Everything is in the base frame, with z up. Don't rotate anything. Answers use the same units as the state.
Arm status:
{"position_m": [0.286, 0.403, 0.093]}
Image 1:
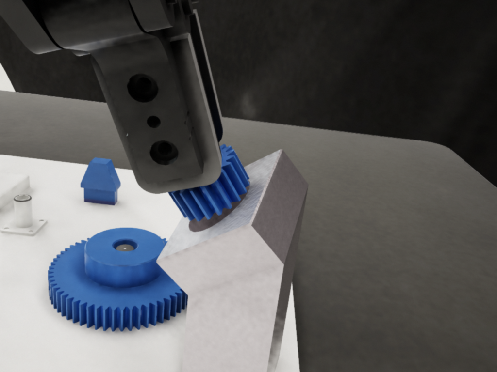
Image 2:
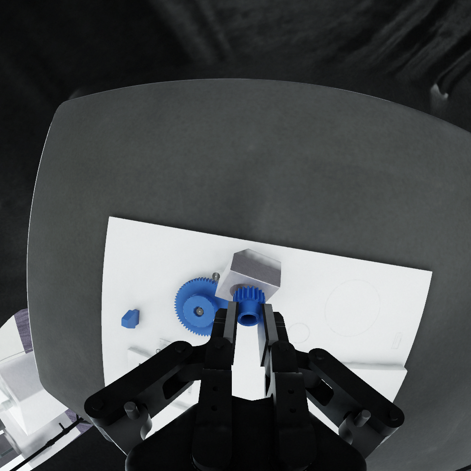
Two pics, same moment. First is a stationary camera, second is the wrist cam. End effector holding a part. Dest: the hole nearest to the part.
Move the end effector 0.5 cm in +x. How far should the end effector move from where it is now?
[0.005, 0.000, 0.000]
